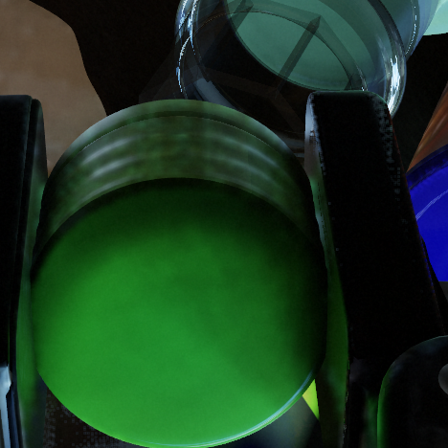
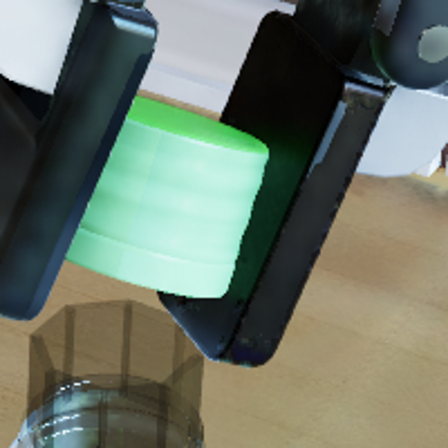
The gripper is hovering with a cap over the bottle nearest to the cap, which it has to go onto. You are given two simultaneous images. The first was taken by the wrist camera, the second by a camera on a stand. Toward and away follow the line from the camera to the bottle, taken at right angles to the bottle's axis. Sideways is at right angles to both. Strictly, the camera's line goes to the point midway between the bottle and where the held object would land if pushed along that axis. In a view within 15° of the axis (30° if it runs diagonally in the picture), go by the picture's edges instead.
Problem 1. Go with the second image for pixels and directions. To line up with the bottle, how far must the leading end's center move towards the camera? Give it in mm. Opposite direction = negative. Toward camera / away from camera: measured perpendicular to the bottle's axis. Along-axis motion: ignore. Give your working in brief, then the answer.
The second image: leading end at (118, 260), bottle at (116, 345)
The first image: leading end at (178, 228), bottle at (227, 155)
Let g be the gap along the axis, d the offset away from the second image's camera, and s the offset to the right in the second image
s ≈ -0.3 mm
In the second image it looks 9.8 mm out along the axis: 0.83 g + 0.56 d = 9.8
In the first image it looks 8.1 mm out along the axis: 0.67 g - 0.74 d - 0.04 s = 8.1
Solving: g = 11.9 mm, d = -0.1 mm
=> -0.1
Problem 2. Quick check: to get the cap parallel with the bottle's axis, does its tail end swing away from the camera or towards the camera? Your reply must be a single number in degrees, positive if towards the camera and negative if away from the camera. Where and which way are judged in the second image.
23
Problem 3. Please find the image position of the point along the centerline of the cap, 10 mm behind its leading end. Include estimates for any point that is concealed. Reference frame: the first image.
(178, 278)
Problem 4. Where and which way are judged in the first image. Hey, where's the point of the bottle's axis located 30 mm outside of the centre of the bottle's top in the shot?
(100, 362)
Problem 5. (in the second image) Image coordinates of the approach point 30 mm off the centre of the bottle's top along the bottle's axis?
(128, 122)
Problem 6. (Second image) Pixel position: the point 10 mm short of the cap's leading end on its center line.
(144, 178)
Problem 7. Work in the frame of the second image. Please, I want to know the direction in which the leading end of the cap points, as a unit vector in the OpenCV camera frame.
[-0.30, 0.94, 0.16]
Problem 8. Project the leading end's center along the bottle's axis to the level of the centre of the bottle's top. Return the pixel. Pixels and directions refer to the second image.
(114, 346)
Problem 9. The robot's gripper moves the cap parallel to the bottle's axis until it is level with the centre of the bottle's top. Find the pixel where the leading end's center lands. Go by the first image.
(223, 155)
